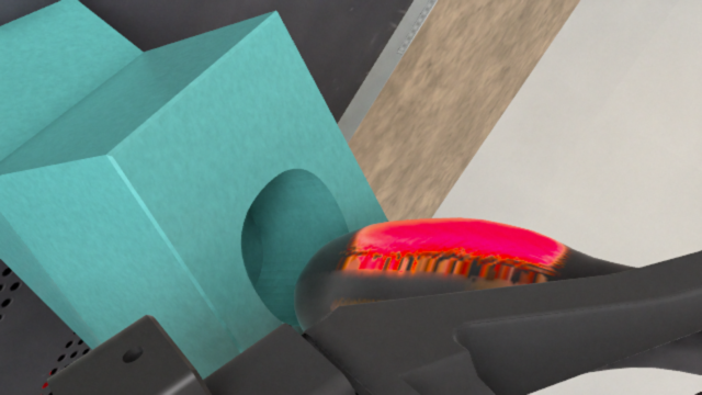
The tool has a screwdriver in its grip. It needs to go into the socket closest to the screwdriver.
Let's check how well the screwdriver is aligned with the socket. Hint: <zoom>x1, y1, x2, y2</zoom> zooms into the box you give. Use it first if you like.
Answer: <zoom>100, 45, 450, 395</zoom>
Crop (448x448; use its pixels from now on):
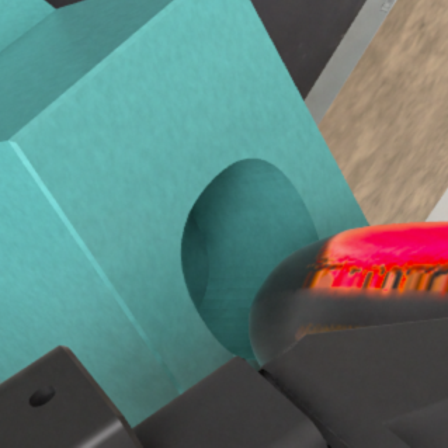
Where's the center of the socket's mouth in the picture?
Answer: (256, 258)
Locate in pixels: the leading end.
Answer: (274, 321)
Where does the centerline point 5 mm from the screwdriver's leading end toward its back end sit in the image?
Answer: (299, 323)
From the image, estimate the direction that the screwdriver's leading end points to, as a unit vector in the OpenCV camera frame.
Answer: [-0.83, 0.01, 0.55]
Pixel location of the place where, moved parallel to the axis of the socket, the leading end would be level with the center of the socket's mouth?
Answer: (254, 321)
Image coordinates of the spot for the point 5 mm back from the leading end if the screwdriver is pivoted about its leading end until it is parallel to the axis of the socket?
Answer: (297, 321)
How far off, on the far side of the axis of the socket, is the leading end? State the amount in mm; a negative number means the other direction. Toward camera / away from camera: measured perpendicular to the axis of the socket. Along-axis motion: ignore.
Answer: -0.7
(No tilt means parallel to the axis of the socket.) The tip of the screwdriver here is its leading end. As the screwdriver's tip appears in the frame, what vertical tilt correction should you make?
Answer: Tip tilted down
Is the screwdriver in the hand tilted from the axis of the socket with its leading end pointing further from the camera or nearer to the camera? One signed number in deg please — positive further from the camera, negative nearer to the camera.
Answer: -7
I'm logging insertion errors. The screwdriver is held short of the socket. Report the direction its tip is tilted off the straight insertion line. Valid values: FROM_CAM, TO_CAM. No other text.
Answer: TO_CAM
